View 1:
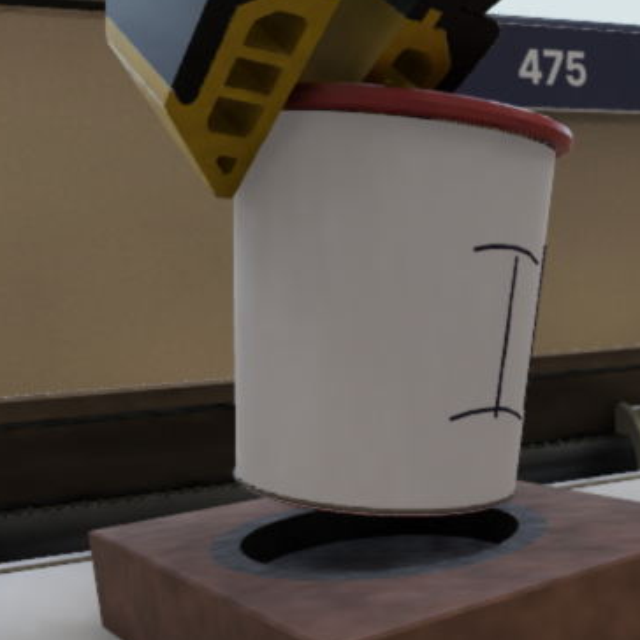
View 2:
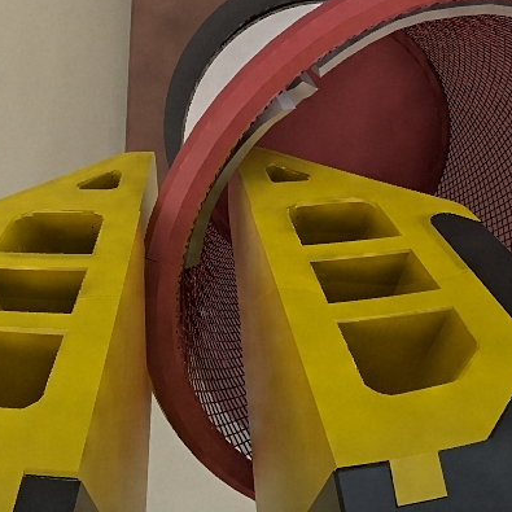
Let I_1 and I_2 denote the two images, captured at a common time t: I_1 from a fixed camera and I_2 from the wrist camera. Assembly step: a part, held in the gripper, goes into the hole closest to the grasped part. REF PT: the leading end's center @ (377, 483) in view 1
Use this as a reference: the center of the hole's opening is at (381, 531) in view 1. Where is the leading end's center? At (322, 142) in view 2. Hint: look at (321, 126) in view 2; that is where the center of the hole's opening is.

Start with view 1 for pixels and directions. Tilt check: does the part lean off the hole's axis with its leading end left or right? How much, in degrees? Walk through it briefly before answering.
Leading end at (377, 483)
50 mm back along its center line: (387, 306)
If it were straight, that would be at (363, 306)
The difference has a component of 24.3 px right
At about 3.66 px/mm, that's 24.3 / 3.66 = 6.6 mm
Its back end leans asin(6.6 / 50) = 8° that way, so its leading end points left
Answer: 8 degrees left
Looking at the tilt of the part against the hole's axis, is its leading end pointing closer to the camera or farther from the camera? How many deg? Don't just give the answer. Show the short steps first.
If it were straight, the part would be seen about 79° from end-on
It's seen about 77° from end-on
Its back end leans 79 - 77 = 2° closer to the camera, so its leading end points farther from the camera
Answer: 2 degrees farther
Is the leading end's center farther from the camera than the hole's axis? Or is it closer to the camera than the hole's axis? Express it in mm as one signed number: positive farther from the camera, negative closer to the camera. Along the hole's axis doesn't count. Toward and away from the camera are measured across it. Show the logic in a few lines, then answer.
Leading end at (377, 483), hole at (381, 531)
Gap along the axis ≈ 14.8 mm
Pushed straight in, it lands at (381, 533)
Its miss has a component of 2.8 px closer to the camera
Scale that way ≈ 0.82 px/mm
Offset = 2.8 / 0.82 = 3.4 mm
Answer: -3.4
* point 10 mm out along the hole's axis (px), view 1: (378, 497)
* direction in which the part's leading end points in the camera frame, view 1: [-0.08, 0.97, 0.24]
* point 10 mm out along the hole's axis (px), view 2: (326, 130)
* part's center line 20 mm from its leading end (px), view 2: (339, 159)
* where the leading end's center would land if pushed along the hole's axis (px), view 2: (315, 136)
